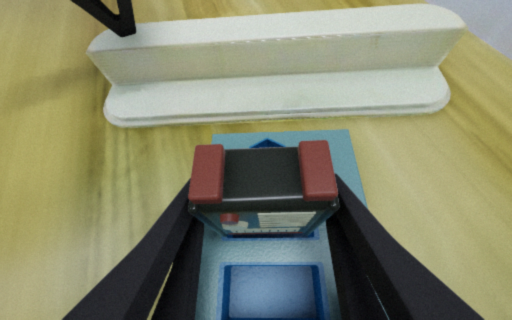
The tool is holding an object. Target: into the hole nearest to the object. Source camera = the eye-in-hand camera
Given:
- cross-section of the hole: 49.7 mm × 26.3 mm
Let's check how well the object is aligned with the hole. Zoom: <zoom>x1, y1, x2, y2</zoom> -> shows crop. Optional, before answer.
<zoom>180, 120, 370, 310</zoom>
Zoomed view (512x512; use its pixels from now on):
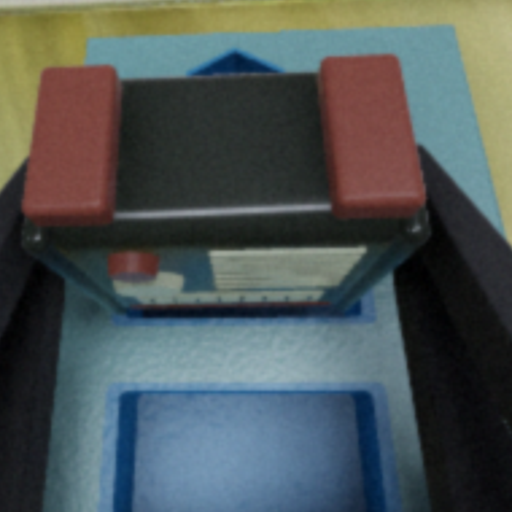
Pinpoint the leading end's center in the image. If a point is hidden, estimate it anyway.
[228, 253]
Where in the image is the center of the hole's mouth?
[240, 254]
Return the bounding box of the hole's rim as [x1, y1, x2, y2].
[124, 194, 363, 319]
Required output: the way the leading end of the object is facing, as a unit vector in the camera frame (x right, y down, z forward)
[0.06, 0.46, 0.89]
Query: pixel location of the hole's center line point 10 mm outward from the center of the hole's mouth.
[240, 242]
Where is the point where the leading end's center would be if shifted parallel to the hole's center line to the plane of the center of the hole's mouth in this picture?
[228, 254]
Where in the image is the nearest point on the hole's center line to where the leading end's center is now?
[240, 253]
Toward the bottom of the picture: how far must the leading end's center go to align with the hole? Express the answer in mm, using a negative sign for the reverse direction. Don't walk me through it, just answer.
0.1
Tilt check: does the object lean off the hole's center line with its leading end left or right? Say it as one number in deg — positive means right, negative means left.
0
